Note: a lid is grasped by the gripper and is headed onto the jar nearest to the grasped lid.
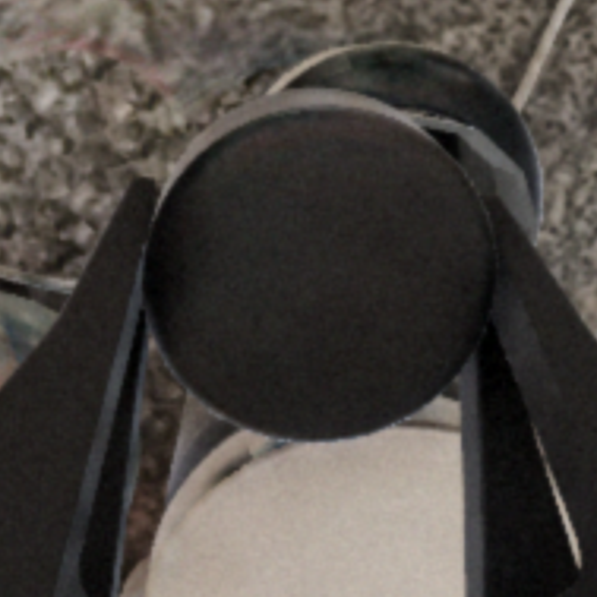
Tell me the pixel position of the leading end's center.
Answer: [311, 243]
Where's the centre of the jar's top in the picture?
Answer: [421, 239]
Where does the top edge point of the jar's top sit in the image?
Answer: [424, 117]
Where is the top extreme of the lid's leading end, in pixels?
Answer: [313, 86]
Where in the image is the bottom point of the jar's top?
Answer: [418, 355]
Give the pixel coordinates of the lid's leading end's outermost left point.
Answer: [152, 244]
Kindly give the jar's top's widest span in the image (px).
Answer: 240
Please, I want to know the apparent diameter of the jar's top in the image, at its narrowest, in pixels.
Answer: 226
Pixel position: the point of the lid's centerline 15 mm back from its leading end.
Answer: [321, 275]
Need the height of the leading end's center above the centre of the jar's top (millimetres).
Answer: 18
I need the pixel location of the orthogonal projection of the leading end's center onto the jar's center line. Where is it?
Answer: [443, 261]
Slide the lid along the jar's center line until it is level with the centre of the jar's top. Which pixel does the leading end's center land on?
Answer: [304, 222]
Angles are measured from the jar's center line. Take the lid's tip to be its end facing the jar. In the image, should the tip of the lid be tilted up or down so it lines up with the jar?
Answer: down
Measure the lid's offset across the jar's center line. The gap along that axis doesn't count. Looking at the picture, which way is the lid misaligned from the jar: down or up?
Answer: Up
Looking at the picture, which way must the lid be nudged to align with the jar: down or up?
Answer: Down
